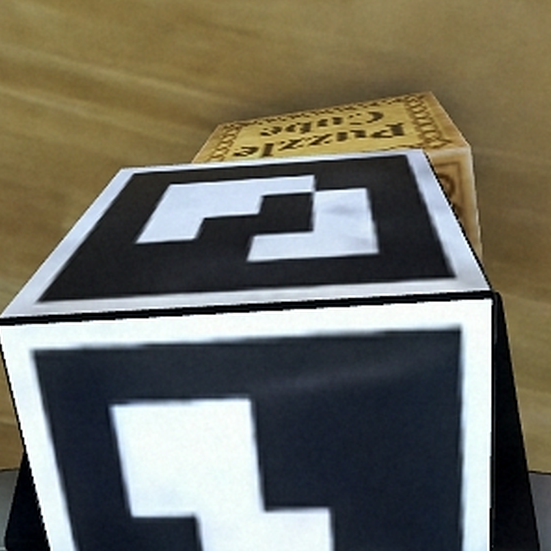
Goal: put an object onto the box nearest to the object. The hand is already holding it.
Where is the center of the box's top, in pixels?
(339, 308)

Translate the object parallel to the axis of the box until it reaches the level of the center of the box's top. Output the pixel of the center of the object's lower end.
(284, 285)

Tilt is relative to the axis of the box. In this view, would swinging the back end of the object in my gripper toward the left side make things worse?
No

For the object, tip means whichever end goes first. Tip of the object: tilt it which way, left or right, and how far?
2° to the right

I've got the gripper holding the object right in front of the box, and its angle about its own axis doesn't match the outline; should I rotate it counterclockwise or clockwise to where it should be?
Rotate it 5° counterclockwise.

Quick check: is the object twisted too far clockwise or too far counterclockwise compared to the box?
clockwise

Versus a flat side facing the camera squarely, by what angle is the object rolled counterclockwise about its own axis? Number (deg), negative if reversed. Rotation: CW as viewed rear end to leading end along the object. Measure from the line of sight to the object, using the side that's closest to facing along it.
10

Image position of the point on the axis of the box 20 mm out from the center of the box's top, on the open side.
(339, 361)

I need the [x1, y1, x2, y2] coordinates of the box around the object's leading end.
[118, 147, 430, 422]

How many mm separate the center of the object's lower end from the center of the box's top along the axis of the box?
4.3 mm

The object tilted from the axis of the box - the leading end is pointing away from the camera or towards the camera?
towards

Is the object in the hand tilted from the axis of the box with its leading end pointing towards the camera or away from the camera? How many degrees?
2° towards

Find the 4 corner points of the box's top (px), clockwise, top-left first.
(166, 190), (472, 145), (501, 417), (226, 447)

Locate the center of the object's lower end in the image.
(282, 295)

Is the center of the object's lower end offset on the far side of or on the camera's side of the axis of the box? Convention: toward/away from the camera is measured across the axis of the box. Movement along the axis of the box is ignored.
camera's side

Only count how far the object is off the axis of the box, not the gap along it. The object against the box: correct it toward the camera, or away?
away

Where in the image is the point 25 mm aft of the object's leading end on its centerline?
(276, 368)

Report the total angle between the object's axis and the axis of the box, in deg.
3
